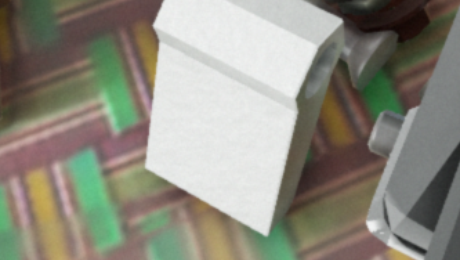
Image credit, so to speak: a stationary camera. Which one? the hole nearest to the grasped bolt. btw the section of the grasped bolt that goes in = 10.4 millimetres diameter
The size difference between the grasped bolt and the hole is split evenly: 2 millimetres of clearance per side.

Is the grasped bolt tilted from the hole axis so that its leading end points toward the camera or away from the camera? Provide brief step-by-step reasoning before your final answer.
If it were straight, the grasped bolt would be seen about 81° from end-on
It's seen about 86° from end-on
Its tail end leans 86 - 81 = 5° away from the camera, so its leading end points toward the camera
=> Toward

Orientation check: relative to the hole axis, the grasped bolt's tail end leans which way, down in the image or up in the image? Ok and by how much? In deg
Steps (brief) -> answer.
Leading end at (374, 128)
10 mm back along its center line: (415, 145)
If it were straight, that would be at (413, 148)
The difference has a component of 3.5 px up in the image
At about 4.46 px/mm, that's 3.5 / 4.46 = 0.8 mm
Its tail end leans asin(0.8 / 10) = 5° that way, so its leading end points down in the image
=> 5° up

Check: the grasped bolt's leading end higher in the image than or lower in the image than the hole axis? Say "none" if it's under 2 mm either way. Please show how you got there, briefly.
Leading end at (374, 128), hole at (321, 70)
Gap along the axis ≈ 16.1 mm
Pushed straight in, it lands at (313, 97)
Its miss has a component of 27.1 px down in the image
Scale that way ≈ 4.37 px/mm
Offset = 27.1 / 4.37 = 6.2 mm
=> Lower

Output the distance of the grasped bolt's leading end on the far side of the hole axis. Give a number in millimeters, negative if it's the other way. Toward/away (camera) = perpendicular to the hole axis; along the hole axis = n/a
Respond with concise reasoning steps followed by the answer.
Leading end at (374, 128), hole at (321, 70)
Gap along the axis ≈ 16.1 mm
Pushed straight in, it lands at (313, 97)
Its miss has a component of 5.4 px away from the camera
Scale that way ≈ 1.03 px/mm
Offset = 5.4 / 1.03 = 5.2 mm
=> 5.2
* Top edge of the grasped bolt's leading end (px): (383, 107)
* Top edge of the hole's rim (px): (335, 42)
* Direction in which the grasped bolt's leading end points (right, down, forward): [-0.92, -0.36, 0.16]
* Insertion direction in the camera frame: [-0.88, -0.41, 0.25]
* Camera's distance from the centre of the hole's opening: 21.5 cm
